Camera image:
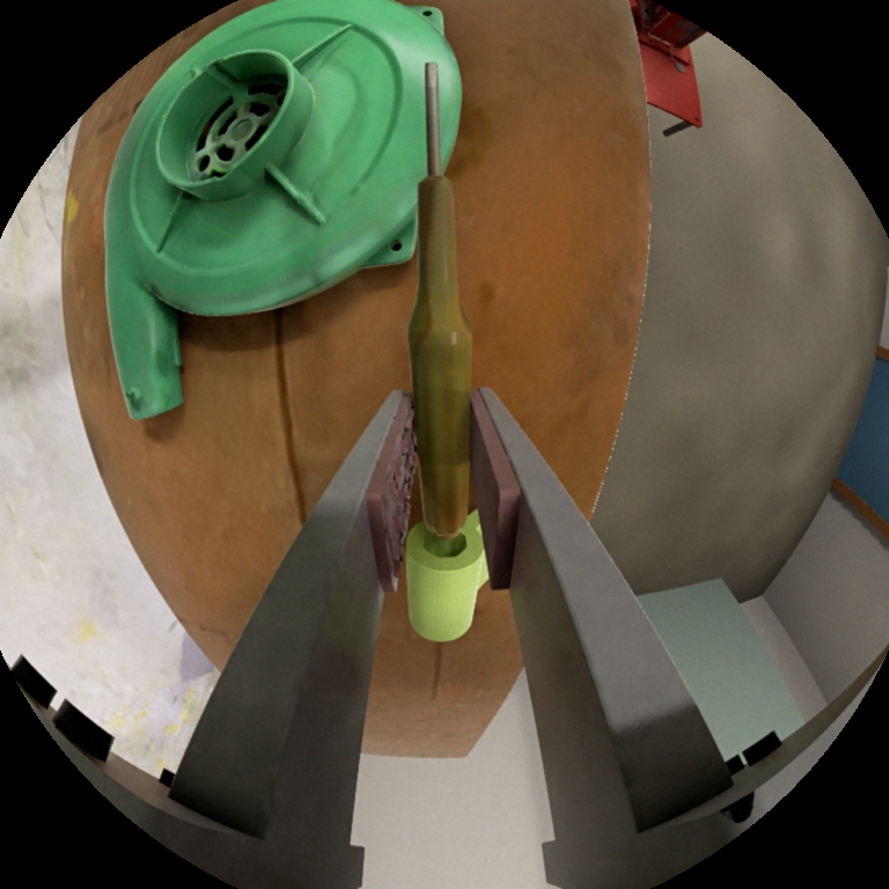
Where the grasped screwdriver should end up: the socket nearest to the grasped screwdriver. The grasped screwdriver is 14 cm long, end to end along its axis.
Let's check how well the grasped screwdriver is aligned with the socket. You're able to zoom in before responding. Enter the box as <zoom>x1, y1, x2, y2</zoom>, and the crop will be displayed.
<zoom>340, 400, 550, 610</zoom>
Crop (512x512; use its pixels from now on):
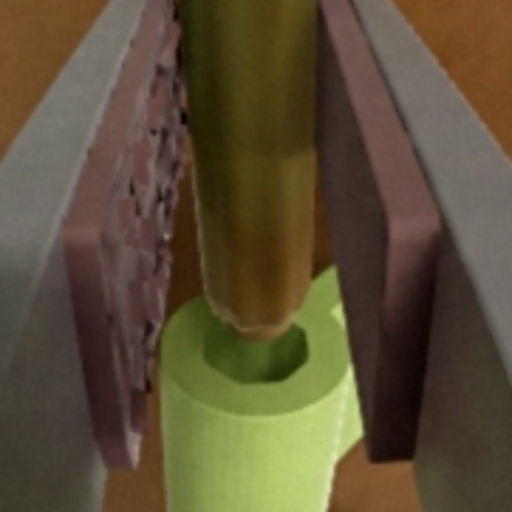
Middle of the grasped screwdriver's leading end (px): (258, 322)
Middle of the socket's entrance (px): (255, 345)
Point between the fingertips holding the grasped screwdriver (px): (249, 56)
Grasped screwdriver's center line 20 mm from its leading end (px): (254, 217)
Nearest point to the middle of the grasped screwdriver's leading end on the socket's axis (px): (258, 306)
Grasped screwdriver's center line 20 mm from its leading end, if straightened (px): (264, 209)
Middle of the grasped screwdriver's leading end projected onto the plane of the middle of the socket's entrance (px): (256, 362)
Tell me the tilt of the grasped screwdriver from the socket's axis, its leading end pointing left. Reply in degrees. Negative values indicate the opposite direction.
-4
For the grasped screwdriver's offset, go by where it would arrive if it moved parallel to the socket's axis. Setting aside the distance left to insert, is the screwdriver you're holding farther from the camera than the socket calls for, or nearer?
Nearer
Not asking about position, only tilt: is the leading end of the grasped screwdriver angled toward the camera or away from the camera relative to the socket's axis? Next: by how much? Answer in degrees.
5° away
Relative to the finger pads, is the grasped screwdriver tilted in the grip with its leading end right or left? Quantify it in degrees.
0°
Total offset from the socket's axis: 3.7 mm
